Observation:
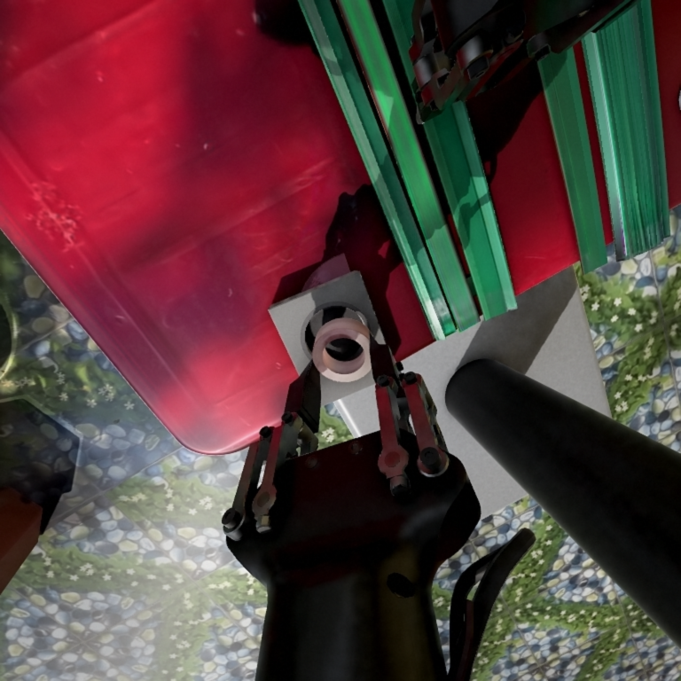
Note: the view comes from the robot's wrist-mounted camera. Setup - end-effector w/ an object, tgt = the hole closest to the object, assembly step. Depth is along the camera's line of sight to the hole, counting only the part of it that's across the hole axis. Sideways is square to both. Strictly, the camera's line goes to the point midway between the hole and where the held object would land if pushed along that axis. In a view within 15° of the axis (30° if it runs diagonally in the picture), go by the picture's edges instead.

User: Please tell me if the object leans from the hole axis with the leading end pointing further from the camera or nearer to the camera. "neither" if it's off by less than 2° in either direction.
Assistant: Nearer

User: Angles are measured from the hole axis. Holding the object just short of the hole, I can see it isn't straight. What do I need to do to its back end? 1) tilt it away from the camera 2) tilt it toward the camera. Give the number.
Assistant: 2

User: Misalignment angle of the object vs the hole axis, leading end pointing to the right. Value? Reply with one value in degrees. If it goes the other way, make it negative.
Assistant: 14

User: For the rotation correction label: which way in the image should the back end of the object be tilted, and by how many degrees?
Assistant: Right, 14°

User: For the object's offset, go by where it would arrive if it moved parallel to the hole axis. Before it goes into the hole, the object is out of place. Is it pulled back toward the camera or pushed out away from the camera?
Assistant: Pushed out

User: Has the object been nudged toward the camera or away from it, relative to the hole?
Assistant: Away from it

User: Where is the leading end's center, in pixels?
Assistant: (344, 344)

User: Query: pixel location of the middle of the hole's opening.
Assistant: (336, 336)

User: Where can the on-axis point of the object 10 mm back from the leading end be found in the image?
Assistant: (344, 351)

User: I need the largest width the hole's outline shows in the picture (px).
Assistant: 62

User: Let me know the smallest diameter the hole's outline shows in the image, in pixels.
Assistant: 60

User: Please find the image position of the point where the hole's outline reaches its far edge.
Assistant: (349, 363)

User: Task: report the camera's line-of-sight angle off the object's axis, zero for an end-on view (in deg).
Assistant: 29

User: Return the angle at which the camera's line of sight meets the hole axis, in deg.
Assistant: 16

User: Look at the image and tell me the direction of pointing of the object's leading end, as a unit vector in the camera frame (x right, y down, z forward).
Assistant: [0.03, -0.48, 0.88]

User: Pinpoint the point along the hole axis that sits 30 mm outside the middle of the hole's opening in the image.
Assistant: (341, 348)

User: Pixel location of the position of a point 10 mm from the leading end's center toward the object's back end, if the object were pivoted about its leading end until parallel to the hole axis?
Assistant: (346, 348)

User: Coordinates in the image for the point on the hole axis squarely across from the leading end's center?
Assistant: (337, 339)

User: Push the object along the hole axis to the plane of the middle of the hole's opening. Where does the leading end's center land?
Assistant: (343, 342)
